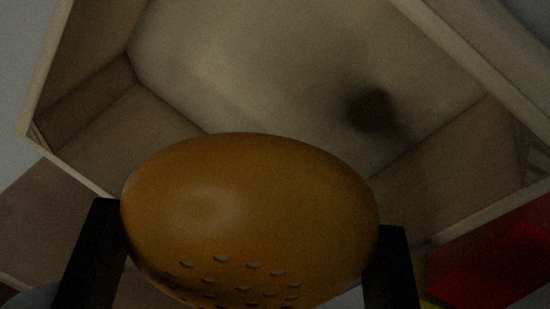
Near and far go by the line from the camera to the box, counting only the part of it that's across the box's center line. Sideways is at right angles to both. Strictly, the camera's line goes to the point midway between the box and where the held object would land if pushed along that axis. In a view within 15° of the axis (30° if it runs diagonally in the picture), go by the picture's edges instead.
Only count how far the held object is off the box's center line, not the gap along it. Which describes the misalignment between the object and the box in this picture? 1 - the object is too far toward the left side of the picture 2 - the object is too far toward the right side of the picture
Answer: 2
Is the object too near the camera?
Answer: No
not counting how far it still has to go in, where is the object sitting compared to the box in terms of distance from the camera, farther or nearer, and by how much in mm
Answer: farther, 8.4 mm
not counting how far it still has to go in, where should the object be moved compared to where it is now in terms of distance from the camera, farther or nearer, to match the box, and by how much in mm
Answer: nearer, 8.4 mm
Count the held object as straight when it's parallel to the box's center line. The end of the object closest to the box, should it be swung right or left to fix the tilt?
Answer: It should be swung right.
